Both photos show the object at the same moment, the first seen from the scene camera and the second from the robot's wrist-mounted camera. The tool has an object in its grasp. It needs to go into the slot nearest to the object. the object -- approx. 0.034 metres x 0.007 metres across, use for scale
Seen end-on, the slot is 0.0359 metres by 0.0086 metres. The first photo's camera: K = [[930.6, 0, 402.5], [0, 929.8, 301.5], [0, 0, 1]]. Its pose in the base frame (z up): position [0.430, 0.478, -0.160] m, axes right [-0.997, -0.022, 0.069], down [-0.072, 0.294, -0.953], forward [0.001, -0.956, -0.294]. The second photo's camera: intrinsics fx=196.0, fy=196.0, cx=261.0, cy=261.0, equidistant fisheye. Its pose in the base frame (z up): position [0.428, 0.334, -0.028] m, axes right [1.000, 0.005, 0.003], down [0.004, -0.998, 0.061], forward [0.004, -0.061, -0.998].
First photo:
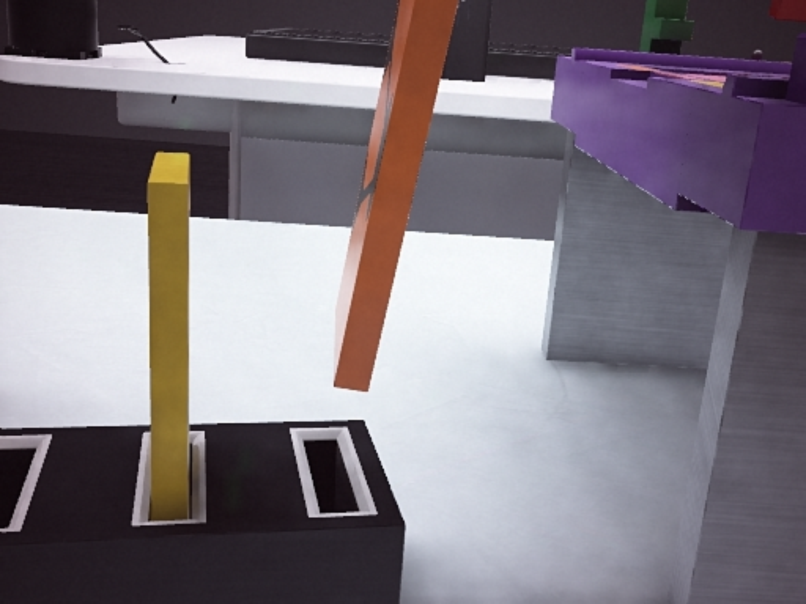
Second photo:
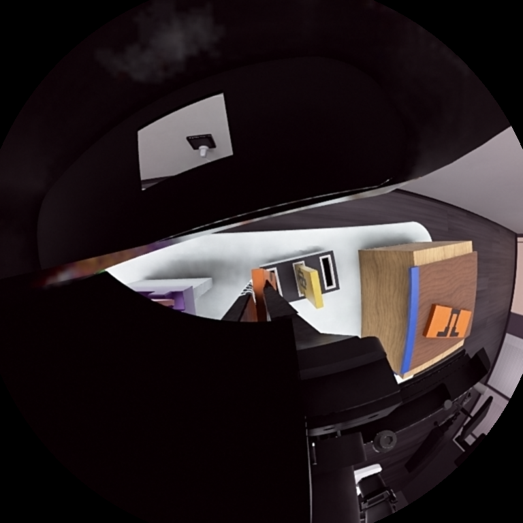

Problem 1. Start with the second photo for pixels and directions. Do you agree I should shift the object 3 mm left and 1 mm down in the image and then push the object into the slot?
No. That move goes the wrong way. Tilt the object's back end 8 degrees right and 9 degrees down in the image, pivoting on its leading end. Twist it 7 degrees counterclockwise, as seen from its back end. Move the object 3 mm right and 1 mm down in the image. Then push it straight in.
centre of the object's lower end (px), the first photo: (350, 348)
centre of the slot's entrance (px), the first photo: (329, 467)
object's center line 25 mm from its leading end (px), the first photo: (373, 241)
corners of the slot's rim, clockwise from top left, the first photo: (298, 431), (341, 430), (367, 510), (316, 512)
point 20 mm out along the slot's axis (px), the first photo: (334, 384)
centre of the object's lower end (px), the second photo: (272, 289)
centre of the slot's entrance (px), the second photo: (274, 285)
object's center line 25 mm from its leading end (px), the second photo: (270, 291)
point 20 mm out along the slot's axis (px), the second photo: (275, 288)
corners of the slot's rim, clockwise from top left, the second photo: (266, 271), (275, 269), (281, 299), (273, 301)
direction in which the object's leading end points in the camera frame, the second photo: [0.14, 0.09, 0.99]
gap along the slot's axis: 29 mm
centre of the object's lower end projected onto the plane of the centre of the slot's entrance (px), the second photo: (271, 284)
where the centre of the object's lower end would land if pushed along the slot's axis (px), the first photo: (343, 470)
